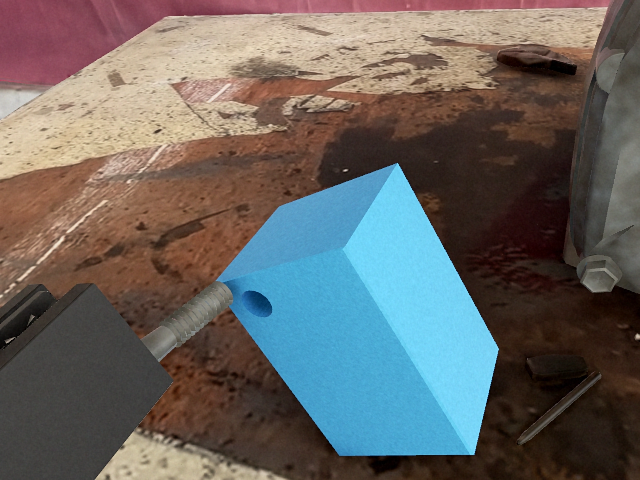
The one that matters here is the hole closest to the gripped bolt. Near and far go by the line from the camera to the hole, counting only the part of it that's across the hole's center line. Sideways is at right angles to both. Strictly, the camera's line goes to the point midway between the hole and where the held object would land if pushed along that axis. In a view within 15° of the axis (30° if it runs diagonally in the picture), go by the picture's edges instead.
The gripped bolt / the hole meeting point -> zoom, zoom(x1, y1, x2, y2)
zoom(110, 220, 280, 390)
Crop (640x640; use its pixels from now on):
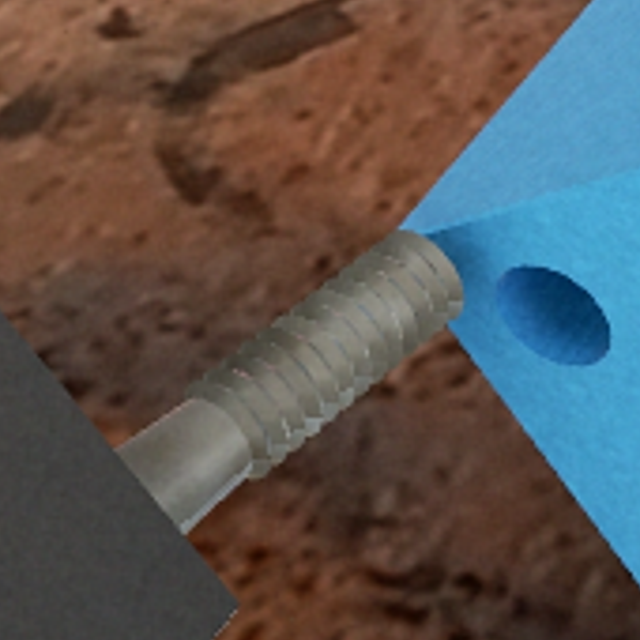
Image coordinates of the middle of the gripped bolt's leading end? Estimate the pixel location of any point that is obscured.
(422,275)
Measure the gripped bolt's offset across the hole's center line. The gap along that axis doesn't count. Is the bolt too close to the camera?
Yes.
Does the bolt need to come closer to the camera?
No.
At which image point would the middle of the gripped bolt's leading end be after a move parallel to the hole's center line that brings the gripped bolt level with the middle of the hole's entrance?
(457,233)
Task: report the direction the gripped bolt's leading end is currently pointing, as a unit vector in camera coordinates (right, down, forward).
[0.55, -0.46, 0.70]
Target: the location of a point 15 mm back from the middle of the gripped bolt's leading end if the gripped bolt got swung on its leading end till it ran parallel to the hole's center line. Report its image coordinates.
(306,417)
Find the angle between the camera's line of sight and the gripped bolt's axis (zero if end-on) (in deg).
57
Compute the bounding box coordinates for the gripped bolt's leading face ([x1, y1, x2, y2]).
[381, 229, 464, 321]
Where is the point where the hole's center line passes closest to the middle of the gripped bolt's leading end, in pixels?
(520,360)
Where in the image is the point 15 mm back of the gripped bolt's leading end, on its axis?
(273,394)
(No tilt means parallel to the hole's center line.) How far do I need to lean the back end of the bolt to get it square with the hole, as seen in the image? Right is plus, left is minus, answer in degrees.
11°
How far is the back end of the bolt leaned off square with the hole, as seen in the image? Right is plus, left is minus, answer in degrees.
-11°
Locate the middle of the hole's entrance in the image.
(552,316)
